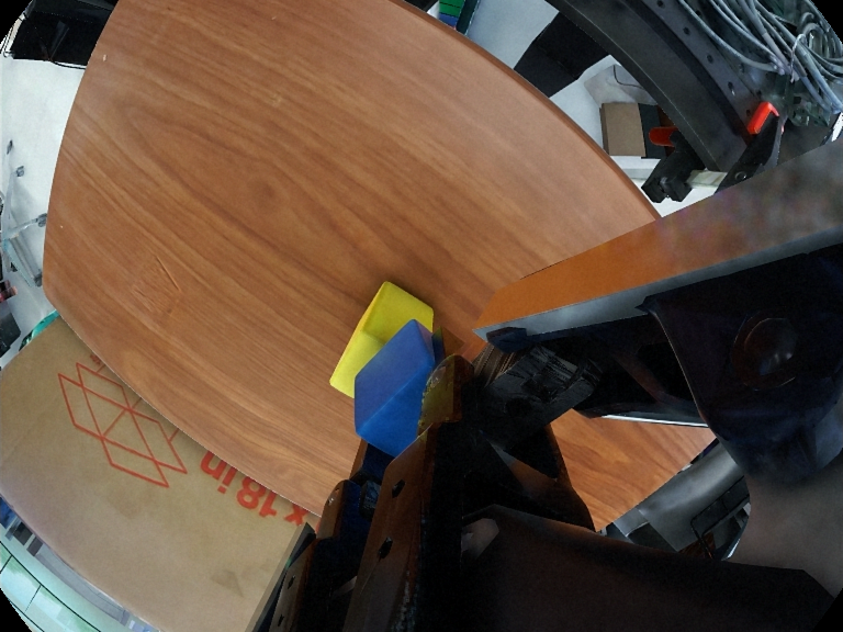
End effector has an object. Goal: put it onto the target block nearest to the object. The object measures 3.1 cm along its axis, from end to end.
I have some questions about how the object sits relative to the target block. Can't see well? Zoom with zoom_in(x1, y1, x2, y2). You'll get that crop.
zoom_in(260, 210, 530, 480)
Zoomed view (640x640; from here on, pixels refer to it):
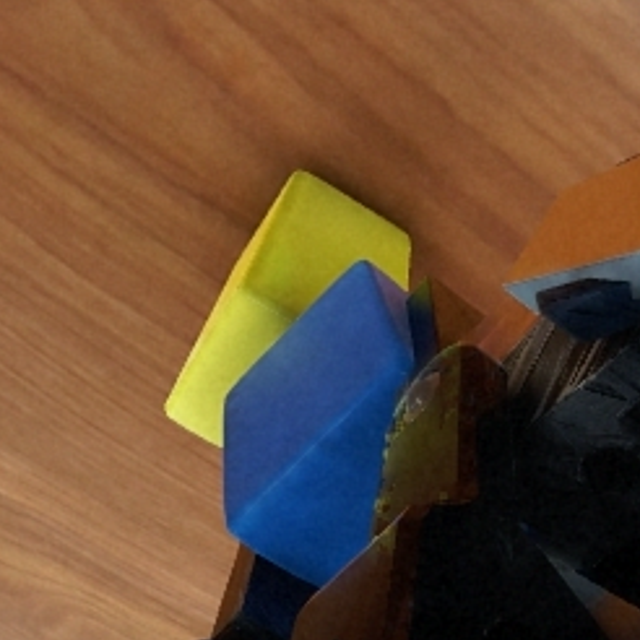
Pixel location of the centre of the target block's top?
(276, 401)
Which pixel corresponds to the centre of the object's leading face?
(363, 385)
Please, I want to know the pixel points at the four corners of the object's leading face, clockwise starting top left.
(360, 249), (502, 372), (365, 498), (218, 395)
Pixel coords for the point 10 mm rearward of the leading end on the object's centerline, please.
(374, 421)
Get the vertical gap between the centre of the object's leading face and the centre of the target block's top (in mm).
4.4
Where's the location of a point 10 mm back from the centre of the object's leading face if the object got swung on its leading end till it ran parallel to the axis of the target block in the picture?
(358, 424)
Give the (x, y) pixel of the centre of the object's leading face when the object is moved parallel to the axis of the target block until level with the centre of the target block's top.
(365, 369)
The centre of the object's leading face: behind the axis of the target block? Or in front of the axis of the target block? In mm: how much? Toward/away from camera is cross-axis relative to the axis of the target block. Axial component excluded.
9.4 mm in front
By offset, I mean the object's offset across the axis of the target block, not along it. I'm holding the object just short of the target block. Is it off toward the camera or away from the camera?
It's off toward the camera.
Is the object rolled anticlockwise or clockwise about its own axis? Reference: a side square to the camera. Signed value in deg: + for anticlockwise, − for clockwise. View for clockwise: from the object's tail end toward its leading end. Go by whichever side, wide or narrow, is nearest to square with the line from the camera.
+32
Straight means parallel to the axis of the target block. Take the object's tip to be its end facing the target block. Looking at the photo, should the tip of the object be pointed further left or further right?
It should be pointed further right.
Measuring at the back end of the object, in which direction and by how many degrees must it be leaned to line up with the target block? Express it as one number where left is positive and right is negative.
+12°
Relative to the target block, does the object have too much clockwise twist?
Yes.
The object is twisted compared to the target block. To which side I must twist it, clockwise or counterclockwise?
Counterclockwise
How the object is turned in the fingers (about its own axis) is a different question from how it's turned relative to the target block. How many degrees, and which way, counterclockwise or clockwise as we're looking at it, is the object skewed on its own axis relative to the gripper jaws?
8 degrees clockwise
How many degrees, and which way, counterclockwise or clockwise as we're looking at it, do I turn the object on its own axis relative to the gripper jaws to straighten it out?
8 degrees counterclockwise
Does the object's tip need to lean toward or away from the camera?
It needs to lean toward the camera.
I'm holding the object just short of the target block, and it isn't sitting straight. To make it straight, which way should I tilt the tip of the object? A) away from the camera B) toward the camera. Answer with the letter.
B
